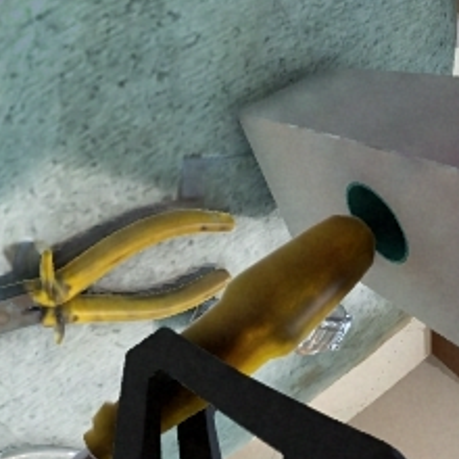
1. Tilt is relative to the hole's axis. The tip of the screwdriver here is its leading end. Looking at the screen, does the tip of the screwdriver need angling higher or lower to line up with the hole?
Lower

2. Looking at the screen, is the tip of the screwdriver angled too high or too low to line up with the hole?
Too high

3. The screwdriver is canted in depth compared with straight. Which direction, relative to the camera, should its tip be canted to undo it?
Away from the camera

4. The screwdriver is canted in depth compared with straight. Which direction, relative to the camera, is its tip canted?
Toward the camera
